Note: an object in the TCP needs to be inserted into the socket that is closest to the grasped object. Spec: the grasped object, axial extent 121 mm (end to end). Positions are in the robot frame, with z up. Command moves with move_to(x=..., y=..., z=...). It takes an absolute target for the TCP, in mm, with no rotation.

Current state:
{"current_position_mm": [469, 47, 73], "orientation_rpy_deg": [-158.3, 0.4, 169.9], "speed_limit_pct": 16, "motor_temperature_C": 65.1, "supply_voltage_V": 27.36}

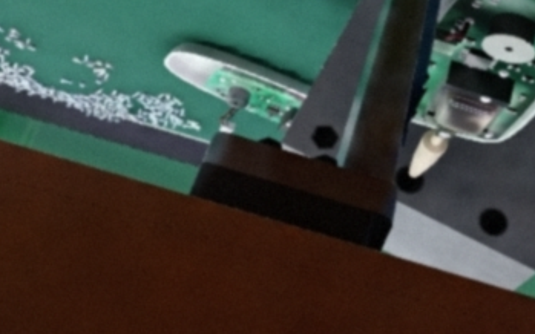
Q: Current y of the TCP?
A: 47
